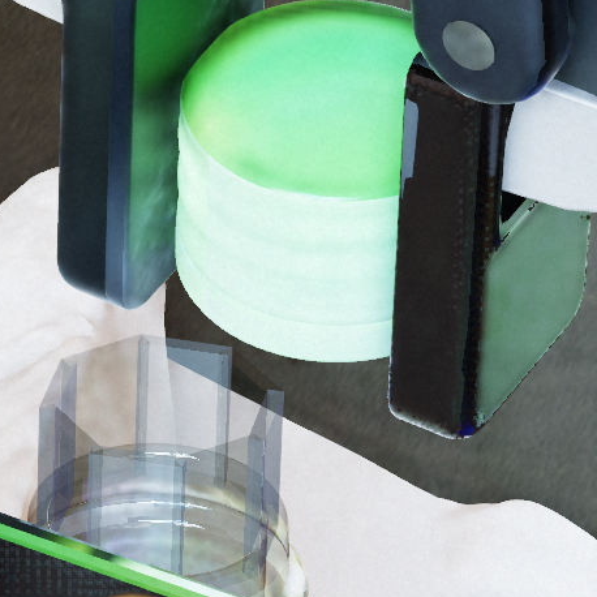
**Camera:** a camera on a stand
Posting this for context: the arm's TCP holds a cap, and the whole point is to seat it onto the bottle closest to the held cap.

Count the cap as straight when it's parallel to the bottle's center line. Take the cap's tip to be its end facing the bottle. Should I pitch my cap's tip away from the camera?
No.
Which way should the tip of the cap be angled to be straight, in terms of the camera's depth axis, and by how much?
Toward the camera, 10°
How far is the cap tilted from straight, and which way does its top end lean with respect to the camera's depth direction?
10 degrees, top end toward the camera
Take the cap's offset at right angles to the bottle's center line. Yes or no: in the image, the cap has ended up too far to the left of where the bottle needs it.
No
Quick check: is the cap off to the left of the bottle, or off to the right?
It's off to the right.
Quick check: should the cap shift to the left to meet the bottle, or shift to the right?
It should shift to the left.
